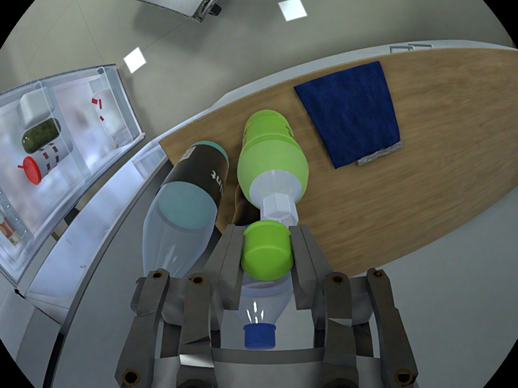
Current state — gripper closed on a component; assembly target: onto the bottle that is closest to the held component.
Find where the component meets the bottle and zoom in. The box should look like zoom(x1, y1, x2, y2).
zoom(210, 170, 330, 290)
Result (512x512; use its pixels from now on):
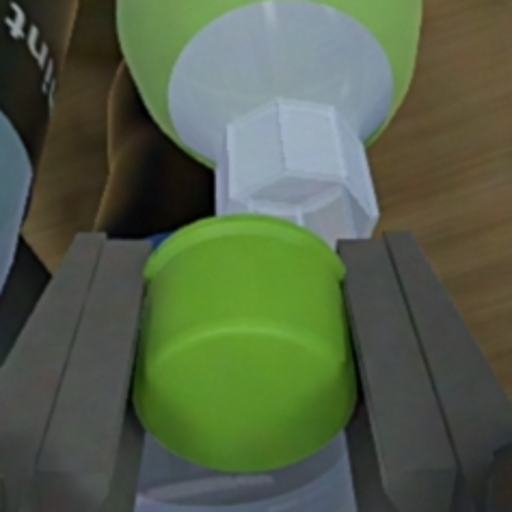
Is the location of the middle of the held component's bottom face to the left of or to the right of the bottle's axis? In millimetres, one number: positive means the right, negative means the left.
-10
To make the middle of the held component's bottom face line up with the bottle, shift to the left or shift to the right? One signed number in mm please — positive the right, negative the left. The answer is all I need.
10
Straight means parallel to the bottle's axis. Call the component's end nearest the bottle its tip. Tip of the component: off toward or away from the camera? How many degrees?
Away, 10°
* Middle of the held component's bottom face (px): (243, 303)
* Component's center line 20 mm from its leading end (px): (244, 394)
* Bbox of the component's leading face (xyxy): [136, 213, 350, 379]
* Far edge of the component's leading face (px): (252, 379)
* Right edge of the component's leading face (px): (351, 293)
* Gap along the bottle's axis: 15 mm
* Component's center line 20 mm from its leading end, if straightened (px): (249, 409)
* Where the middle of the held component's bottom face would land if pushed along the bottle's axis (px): (240, 235)
